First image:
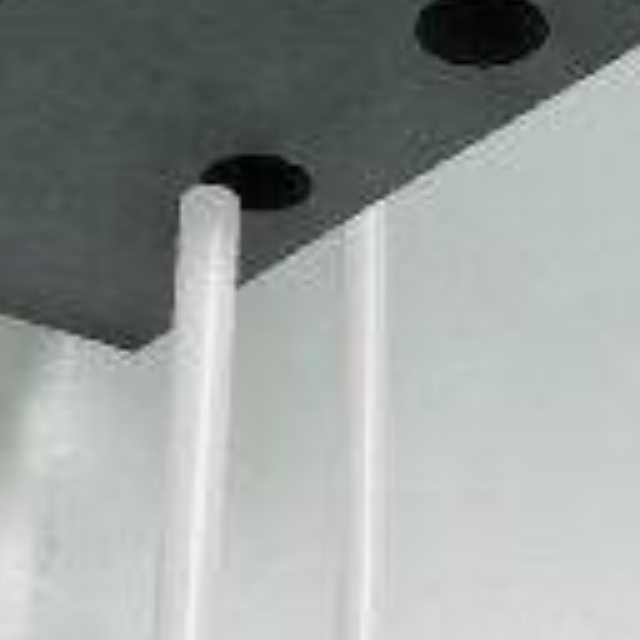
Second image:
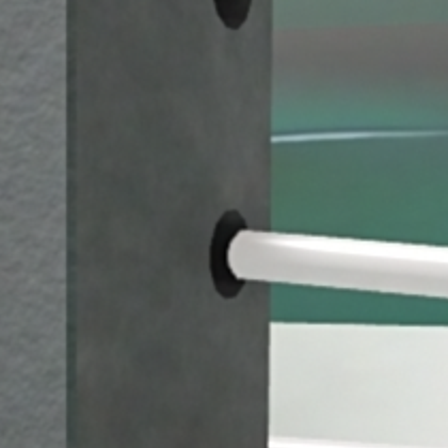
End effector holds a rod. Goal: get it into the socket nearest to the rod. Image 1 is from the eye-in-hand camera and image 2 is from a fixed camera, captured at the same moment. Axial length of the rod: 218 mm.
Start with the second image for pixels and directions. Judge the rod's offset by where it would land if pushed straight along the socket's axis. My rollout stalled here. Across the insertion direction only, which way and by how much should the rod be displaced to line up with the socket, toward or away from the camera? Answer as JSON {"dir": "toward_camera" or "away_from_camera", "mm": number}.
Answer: {"dir": "away_from_camera", "mm": 5}
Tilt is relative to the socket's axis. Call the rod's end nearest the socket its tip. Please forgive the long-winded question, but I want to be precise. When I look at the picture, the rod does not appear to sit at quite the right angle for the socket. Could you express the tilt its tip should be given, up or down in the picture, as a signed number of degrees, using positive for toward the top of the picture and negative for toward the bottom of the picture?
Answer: -3°
